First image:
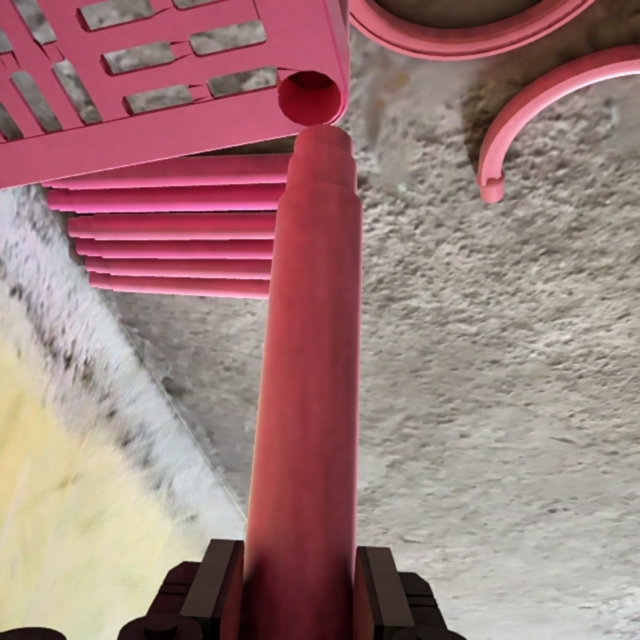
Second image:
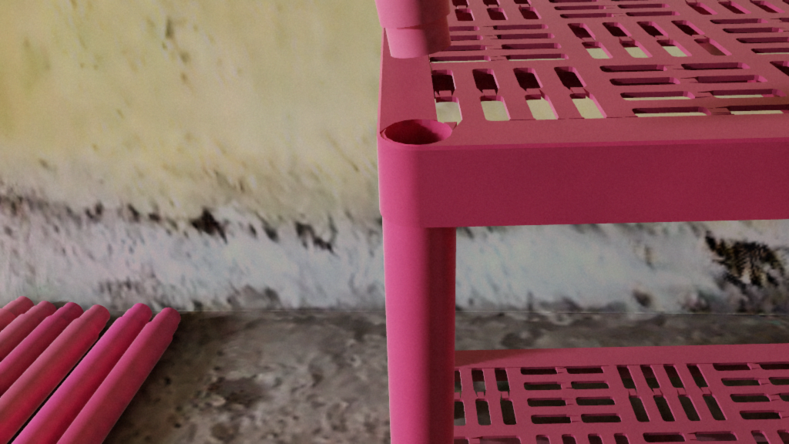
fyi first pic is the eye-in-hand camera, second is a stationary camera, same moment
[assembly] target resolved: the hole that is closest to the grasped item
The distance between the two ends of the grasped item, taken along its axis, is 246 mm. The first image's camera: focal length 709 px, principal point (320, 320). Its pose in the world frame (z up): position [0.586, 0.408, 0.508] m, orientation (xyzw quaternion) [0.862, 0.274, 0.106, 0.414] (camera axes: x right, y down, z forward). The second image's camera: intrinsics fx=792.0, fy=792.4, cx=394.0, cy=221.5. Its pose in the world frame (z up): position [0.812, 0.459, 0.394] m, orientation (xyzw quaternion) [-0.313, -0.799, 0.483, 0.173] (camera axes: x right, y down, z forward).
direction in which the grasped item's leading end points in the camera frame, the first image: [0.05, -0.87, 0.49]
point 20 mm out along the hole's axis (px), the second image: (417, 70)
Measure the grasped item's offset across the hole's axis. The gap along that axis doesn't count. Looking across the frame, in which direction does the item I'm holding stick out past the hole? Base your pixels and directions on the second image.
To the right.
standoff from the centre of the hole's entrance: 28 mm
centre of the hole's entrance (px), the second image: (418, 131)
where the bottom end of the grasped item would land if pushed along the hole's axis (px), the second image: (421, 139)
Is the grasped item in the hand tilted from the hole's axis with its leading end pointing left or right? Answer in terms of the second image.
right
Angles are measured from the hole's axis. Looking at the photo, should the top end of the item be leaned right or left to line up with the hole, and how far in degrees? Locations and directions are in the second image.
Right, 9.5°
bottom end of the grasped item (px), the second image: (420, 48)
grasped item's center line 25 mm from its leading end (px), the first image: (320, 210)
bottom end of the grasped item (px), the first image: (324, 145)
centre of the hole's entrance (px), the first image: (309, 98)
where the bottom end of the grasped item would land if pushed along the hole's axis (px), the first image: (327, 92)
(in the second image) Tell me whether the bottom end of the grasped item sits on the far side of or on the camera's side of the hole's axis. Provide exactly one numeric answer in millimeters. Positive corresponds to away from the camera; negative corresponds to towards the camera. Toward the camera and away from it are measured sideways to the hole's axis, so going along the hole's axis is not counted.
-6
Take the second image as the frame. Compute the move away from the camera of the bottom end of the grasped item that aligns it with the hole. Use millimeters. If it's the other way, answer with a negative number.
+6
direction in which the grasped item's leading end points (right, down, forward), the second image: [0.19, 0.89, 0.42]
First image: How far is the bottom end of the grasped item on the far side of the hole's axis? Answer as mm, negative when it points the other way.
-3
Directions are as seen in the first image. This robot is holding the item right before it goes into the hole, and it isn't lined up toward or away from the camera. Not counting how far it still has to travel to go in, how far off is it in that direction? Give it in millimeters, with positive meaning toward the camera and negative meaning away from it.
+3 mm
